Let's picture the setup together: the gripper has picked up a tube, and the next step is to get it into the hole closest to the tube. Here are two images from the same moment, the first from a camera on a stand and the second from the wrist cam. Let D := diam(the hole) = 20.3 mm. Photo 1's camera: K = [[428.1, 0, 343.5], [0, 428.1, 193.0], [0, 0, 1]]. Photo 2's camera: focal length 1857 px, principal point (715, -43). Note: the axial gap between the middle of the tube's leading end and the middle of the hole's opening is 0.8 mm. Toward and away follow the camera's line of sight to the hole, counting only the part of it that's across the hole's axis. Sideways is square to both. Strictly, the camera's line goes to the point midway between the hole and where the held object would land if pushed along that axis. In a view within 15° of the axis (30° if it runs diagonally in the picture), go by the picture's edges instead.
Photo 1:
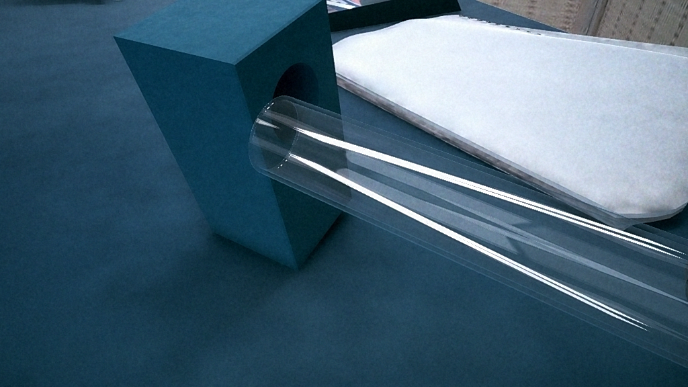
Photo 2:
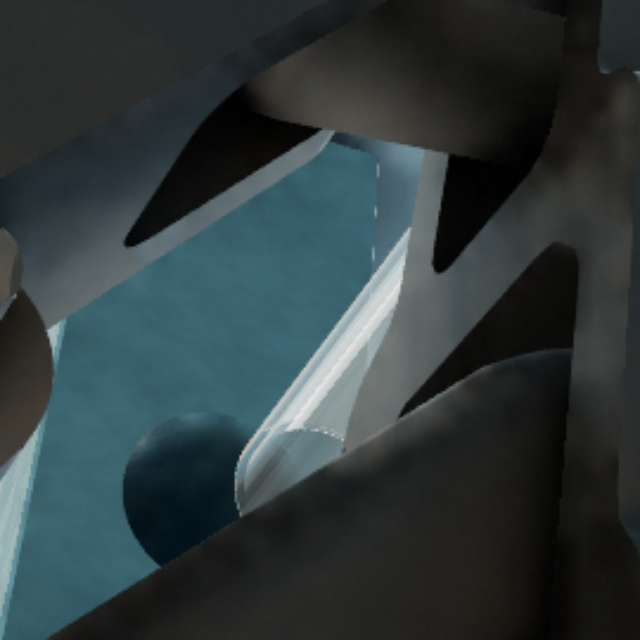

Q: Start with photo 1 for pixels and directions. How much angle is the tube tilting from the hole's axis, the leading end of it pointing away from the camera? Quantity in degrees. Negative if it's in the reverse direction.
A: -2
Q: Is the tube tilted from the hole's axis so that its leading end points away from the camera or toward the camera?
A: Toward
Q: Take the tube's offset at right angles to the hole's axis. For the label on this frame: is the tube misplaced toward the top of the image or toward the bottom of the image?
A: Bottom
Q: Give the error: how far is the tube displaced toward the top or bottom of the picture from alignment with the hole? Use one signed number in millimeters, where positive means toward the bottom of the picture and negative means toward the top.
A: +8.8 mm
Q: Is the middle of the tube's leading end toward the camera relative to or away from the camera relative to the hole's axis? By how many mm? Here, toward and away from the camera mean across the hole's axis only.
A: 6.6 mm toward
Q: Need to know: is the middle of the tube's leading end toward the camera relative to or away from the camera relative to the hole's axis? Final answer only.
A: Toward
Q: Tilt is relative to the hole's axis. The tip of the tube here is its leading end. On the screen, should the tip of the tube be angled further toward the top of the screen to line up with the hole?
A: No
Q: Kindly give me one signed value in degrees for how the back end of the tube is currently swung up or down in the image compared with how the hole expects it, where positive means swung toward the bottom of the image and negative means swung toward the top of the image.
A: +4°
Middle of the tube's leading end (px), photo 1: (275, 135)
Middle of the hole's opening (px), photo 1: (296, 103)
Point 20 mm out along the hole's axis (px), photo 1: (366, 122)
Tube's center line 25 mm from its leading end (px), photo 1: (365, 171)
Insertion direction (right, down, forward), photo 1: [-0.86, -0.30, 0.42]
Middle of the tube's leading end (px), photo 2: (318, 500)
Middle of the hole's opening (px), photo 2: (217, 498)
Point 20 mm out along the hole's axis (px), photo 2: (294, 401)
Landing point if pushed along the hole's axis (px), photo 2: (315, 504)
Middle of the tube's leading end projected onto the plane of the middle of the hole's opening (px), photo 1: (272, 134)
